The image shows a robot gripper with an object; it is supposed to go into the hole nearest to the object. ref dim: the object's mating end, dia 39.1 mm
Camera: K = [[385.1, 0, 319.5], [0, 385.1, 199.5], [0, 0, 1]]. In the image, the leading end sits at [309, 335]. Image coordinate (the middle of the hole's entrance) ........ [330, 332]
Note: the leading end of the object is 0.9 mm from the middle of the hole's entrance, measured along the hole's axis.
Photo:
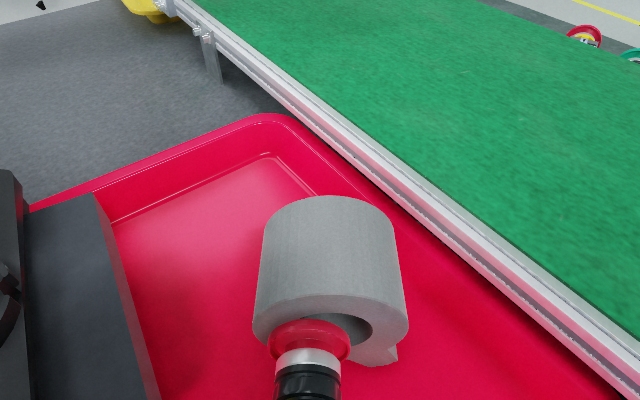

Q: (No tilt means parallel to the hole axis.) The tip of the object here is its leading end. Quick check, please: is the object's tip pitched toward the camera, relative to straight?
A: No
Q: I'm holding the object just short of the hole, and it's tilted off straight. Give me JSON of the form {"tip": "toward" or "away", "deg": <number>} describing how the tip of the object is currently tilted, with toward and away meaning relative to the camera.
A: {"tip": "away", "deg": 6}
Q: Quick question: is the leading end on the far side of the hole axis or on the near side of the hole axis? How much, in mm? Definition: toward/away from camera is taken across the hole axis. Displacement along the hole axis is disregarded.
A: 2 mm to the far side
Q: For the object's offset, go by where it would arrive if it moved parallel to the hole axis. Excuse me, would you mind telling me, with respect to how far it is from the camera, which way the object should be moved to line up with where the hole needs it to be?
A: Nearer the camera
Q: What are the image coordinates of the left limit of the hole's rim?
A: [287, 332]
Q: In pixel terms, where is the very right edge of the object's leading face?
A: [345, 336]
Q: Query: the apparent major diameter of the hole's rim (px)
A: 85
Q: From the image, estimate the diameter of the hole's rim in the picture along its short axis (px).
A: 36
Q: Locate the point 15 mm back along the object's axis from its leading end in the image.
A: [308, 366]
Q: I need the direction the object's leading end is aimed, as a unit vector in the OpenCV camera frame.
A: [0.01, -0.66, 0.75]
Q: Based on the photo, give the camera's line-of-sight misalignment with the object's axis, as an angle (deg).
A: 61
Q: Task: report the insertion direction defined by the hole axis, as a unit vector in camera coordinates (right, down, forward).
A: [0.00, -0.74, 0.68]
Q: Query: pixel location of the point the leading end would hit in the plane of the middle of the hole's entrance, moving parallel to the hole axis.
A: [309, 333]
